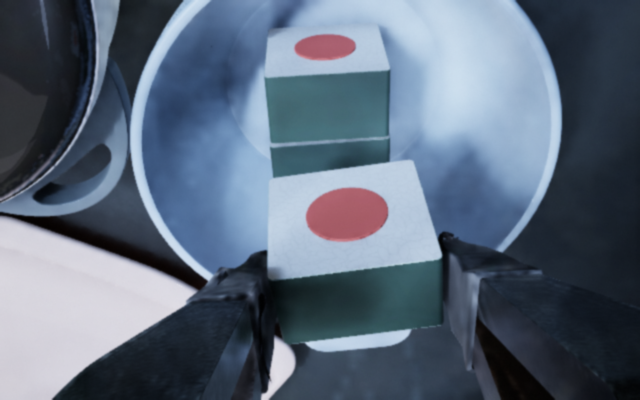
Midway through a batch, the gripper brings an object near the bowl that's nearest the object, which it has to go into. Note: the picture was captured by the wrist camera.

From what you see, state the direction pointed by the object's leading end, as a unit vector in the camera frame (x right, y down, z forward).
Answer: [-0.05, -0.61, 0.79]

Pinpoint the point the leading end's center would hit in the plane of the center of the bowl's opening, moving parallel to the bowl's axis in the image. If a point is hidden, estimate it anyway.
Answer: (339, 163)

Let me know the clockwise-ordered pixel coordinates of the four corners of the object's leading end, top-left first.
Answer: (268, 178), (413, 158), (416, 221), (282, 239)

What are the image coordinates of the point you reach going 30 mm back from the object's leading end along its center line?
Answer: (355, 284)

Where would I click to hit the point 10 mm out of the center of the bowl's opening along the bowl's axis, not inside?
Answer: (353, 183)

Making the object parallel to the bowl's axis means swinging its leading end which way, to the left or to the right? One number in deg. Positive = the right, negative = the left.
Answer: -1.2

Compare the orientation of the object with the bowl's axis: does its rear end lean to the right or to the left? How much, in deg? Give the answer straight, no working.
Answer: Left, 1.2°

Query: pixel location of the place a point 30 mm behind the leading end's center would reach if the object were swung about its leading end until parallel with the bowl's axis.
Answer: (357, 280)

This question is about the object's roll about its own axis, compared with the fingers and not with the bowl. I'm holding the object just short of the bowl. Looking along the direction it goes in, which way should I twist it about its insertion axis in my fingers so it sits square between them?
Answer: Clockwise

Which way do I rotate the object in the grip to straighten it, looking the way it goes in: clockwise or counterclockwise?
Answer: clockwise

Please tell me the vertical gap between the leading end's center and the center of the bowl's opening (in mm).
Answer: 17.9 mm

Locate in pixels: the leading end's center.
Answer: (345, 200)

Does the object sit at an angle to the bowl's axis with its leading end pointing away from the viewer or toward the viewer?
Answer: Toward
